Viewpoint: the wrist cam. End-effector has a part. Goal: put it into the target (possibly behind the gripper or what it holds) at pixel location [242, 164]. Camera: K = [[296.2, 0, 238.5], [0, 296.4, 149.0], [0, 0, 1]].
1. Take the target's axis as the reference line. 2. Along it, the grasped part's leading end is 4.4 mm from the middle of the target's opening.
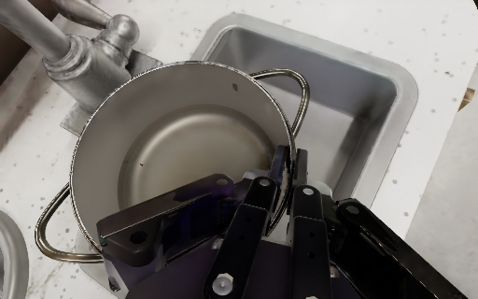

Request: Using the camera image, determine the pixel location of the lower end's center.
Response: [202, 183]
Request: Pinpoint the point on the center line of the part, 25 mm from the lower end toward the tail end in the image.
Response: [194, 174]
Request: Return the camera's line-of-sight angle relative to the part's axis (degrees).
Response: 19.0
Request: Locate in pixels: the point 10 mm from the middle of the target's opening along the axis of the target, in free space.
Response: [240, 160]
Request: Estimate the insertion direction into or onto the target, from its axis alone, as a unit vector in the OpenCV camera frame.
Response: [0.17, 0.31, 0.93]
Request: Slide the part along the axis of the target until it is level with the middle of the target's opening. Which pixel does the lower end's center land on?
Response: [204, 184]
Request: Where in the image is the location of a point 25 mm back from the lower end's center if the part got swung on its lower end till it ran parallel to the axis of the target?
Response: [192, 175]
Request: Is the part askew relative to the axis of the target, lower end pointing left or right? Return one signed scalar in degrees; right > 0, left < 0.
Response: -4.1
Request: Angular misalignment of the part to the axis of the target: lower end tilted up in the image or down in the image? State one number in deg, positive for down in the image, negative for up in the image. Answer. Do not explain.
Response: 2.1
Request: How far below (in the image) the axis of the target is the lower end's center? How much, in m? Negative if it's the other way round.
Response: 0.0147
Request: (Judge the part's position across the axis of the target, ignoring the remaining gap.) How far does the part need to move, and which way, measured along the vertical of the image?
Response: 14.7 mm toward the top
